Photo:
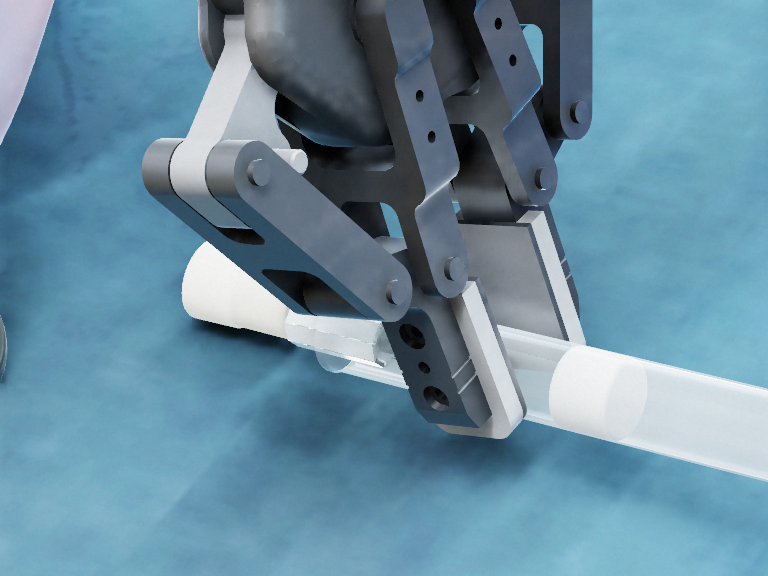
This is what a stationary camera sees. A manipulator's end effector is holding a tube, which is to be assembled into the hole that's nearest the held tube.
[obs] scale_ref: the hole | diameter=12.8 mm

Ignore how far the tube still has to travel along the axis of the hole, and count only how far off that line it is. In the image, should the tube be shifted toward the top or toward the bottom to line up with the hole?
Toward the top

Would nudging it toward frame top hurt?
No

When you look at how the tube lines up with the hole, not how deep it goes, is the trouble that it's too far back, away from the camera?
No

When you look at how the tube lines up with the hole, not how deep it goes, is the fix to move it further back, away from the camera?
Yes

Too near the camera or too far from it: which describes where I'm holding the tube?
Too near the camera.

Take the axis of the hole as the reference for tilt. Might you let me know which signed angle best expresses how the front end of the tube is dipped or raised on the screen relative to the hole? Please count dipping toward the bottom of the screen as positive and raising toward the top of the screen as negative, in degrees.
+4°

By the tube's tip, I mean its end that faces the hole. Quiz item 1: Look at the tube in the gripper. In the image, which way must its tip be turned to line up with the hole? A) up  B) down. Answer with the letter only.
A

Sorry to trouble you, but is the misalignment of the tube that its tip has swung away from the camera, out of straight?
Yes

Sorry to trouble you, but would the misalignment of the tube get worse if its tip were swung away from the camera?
Yes
